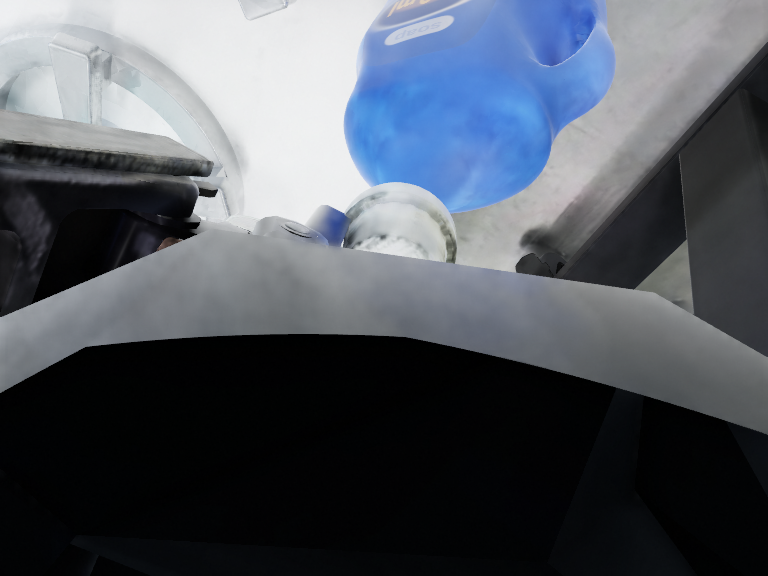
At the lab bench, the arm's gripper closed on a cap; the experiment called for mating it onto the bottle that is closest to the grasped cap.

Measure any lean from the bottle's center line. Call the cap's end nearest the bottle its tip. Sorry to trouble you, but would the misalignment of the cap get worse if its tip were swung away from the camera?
Yes
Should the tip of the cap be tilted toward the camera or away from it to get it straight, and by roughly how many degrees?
Toward the camera, 20°
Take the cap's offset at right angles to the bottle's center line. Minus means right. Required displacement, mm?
-3.6 mm
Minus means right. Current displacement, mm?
3.6 mm
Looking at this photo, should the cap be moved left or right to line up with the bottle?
It should be moved right.
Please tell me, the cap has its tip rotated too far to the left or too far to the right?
Too far to the left.
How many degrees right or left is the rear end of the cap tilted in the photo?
4° right.
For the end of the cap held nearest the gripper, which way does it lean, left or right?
right
